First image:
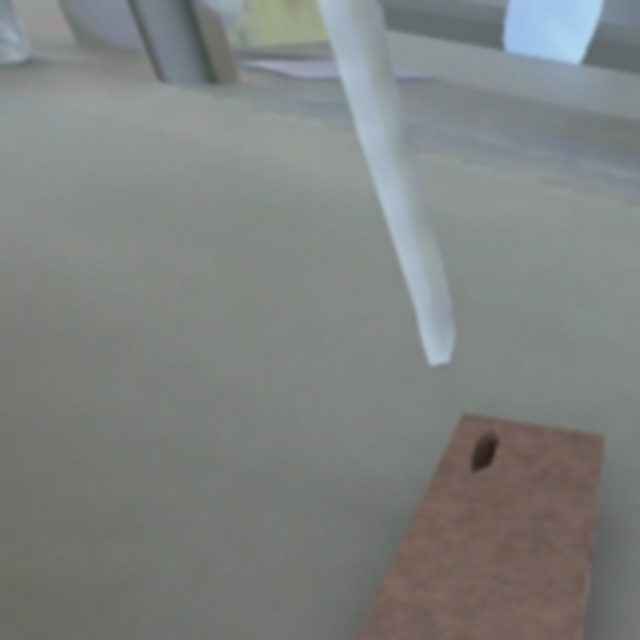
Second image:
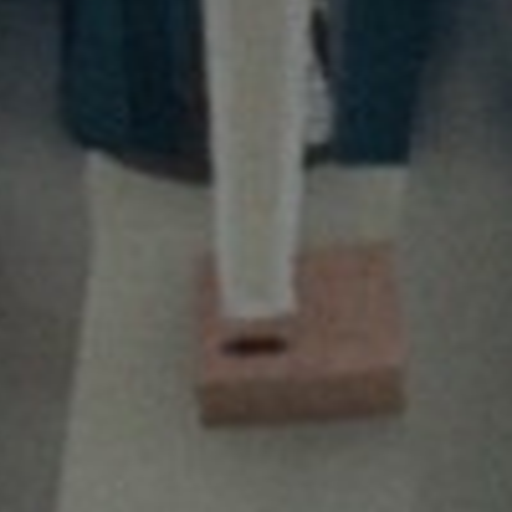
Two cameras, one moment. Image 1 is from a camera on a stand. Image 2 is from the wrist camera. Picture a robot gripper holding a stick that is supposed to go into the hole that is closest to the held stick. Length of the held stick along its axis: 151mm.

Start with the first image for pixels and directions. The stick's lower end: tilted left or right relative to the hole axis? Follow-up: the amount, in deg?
10 degrees right
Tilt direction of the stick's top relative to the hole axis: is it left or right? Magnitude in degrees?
10 degrees left
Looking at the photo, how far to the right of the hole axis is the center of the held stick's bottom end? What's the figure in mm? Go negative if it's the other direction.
-5
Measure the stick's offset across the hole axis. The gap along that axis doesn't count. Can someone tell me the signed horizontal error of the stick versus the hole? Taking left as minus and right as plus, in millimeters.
-5 mm
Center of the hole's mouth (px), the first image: (484, 450)
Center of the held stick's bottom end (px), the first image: (447, 349)
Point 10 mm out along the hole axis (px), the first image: (483, 400)
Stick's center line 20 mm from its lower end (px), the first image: (398, 181)
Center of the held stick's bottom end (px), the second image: (257, 312)
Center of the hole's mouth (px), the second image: (254, 346)
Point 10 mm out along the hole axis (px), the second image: (250, 315)
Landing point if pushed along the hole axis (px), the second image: (263, 370)
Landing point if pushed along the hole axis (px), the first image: (455, 451)
